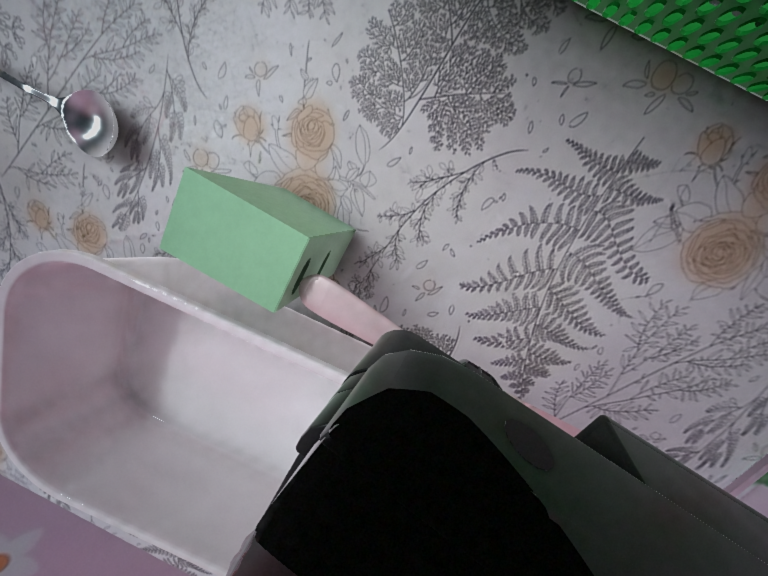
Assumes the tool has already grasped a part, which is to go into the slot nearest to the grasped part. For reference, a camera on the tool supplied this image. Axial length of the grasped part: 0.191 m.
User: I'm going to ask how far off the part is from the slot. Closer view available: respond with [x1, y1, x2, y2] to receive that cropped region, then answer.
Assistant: [250, 200, 400, 350]
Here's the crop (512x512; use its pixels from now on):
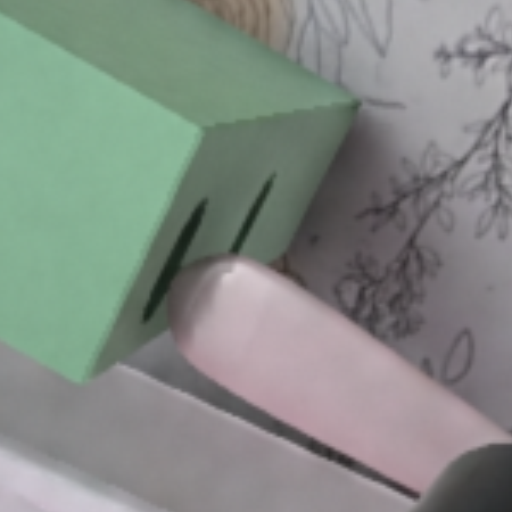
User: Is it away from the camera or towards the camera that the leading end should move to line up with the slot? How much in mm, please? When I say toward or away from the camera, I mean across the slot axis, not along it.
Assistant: 0.1 mm away
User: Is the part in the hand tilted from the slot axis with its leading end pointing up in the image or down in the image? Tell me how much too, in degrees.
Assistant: 1.1° up
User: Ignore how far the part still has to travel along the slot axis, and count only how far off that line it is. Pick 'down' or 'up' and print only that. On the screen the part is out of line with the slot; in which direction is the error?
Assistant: down
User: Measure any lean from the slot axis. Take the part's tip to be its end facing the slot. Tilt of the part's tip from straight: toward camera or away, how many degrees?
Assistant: Away, 3.1°
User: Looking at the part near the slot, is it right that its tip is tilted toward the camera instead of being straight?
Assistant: No
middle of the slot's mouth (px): (174, 262)
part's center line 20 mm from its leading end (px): (313, 367)
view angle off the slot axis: 75.9°
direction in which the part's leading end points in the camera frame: [-0.86, -0.51, 0.04]
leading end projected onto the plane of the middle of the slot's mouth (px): (164, 278)
